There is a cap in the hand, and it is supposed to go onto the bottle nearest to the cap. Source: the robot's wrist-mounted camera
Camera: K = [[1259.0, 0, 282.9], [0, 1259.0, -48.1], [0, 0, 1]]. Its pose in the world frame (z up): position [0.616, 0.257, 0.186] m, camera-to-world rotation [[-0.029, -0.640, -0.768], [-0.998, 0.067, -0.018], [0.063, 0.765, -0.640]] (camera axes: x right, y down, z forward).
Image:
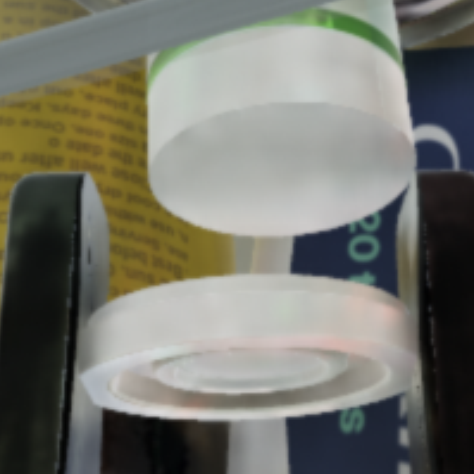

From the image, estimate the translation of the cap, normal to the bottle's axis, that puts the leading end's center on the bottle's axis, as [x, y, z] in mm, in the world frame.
[-2.4, -4.4, 0.0]
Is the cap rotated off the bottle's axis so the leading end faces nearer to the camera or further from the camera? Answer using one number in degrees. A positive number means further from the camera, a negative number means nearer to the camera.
-8.2
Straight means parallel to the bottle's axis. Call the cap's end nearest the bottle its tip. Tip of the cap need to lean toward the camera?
No
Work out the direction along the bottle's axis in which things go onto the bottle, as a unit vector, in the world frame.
[0.00, 0.00, -1.00]
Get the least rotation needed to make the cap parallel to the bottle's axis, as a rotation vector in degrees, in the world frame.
[1, 8, 0]
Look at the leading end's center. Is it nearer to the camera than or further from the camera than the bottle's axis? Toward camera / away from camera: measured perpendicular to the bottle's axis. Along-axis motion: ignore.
Nearer
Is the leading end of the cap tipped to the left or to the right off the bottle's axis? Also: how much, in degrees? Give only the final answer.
1.2° right
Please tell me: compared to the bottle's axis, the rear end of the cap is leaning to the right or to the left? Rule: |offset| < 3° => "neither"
neither
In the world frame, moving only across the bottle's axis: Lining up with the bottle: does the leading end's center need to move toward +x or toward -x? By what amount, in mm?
2.4 mm -x
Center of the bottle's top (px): [283, 175]
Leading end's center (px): [248, 322]
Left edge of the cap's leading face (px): [87, 329]
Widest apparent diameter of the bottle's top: 269 px
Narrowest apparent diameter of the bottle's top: 135 px
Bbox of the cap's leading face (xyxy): [86, 272, 409, 362]
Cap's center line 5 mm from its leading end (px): [250, 374]
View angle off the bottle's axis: 60.2°
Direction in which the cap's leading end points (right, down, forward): [-0.04, -0.85, 0.52]
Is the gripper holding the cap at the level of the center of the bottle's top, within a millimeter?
No
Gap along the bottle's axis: 17.3 mm
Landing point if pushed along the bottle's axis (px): [241, 167]
